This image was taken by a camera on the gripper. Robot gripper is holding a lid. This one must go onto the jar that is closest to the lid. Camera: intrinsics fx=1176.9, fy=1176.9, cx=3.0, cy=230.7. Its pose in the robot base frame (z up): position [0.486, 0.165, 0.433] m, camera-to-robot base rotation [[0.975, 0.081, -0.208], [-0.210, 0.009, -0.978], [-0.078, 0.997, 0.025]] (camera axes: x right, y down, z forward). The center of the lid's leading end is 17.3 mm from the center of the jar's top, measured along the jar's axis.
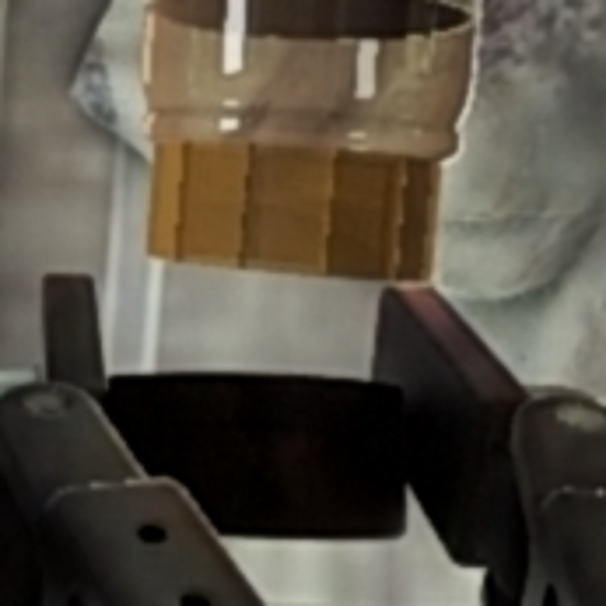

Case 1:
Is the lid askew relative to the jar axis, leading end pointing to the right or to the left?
left
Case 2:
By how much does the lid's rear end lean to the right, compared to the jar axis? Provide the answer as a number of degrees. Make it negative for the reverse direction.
5.1
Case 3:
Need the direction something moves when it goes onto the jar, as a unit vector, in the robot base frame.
[0.00, 0.00, -1.00]
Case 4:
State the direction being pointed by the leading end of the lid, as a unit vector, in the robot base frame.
[-0.09, -0.22, -0.97]
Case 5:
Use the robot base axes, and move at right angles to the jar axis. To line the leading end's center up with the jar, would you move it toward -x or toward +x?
+x
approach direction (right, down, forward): [0.08, -1.00, -0.03]
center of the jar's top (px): [285, 268]
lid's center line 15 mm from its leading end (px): [237, 497]
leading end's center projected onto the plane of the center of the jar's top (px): [247, 264]
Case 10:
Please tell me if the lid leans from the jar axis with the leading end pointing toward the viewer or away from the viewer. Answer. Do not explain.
away
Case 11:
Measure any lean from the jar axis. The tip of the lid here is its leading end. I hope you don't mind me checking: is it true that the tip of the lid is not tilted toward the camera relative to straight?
Yes
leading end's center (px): [236, 388]
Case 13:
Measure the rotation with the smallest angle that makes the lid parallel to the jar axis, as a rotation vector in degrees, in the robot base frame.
[13, -5, 0]
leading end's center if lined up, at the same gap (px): [275, 392]
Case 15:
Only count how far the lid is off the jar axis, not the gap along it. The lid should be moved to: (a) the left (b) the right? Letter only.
b
